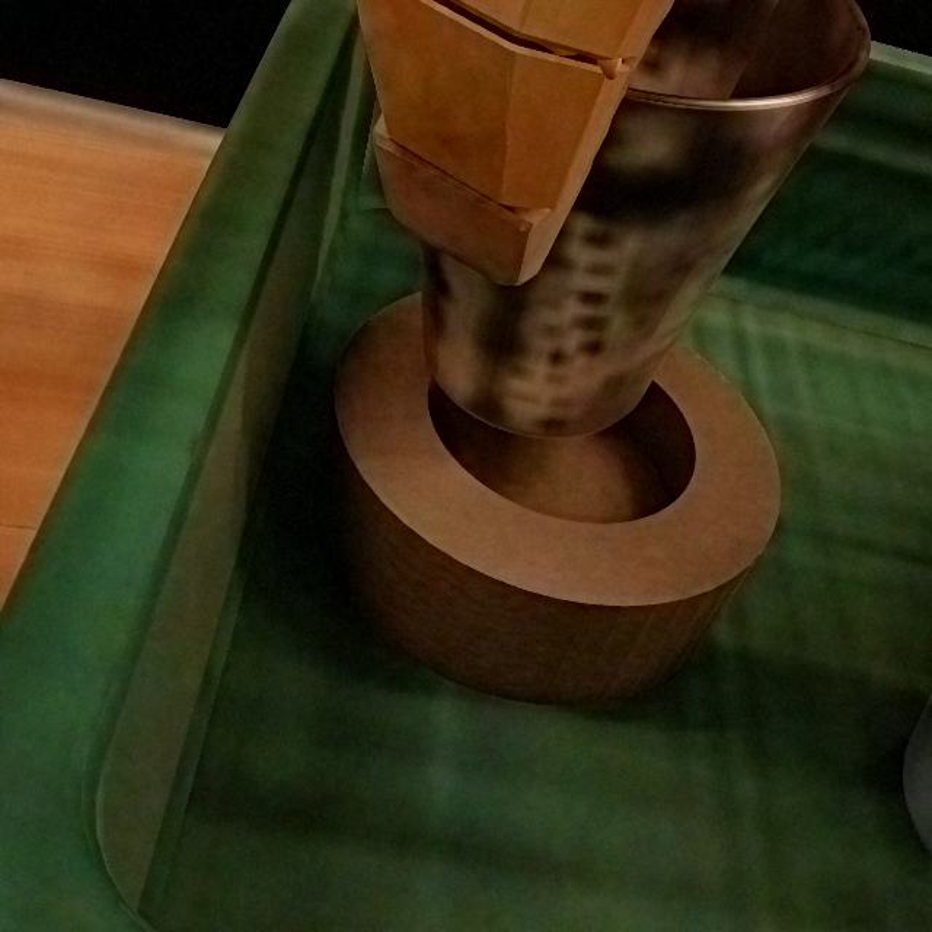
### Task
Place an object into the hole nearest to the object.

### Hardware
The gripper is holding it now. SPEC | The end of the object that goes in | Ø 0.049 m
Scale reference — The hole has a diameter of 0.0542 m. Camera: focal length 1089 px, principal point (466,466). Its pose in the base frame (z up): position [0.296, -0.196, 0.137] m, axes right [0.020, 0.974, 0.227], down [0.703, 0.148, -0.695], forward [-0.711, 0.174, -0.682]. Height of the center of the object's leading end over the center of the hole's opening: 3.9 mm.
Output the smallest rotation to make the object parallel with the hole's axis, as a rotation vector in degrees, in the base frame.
[-4, -3, 0]

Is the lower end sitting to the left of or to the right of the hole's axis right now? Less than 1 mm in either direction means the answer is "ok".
left

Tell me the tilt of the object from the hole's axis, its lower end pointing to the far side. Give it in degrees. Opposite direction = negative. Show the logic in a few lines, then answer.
If it were straight, the object would be seen about 53° from end-on
It's seen about 49° from end-on
Its upper end leans 53 - 49 = 4° to the near side, so its lower end points to the far side
Answer: 4

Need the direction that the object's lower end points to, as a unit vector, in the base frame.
[-0.05, 0.08, -1.00]

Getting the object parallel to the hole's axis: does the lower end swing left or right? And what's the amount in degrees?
3 degrees left

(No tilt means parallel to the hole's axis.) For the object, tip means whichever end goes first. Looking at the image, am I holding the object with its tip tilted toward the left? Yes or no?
No

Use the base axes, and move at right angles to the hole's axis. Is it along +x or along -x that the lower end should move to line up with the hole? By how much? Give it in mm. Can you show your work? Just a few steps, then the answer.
Move right ≈ 9.5 mm, along [0.30, 0.95, 0.00]
Move to the far side ≈ -8.5 mm, along [-0.95, 0.30, 0.00]
x: 9.5 × 0.3 + -8.5 × -0.95 = 10.9 mm
Answer: 10.9 mm +x

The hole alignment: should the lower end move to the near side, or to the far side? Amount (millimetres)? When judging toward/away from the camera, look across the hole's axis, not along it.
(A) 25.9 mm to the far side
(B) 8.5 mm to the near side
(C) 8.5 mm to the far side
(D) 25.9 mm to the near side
B

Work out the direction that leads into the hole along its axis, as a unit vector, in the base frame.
[0.00, 0.00, -1.00]
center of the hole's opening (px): (563,419)
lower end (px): (533,362)
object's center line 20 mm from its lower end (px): (554,283)
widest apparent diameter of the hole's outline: 279 px
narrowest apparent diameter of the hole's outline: 175 px
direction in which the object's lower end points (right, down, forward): [-0.15, 0.67, 0.73]
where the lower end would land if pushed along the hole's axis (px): (528,377)
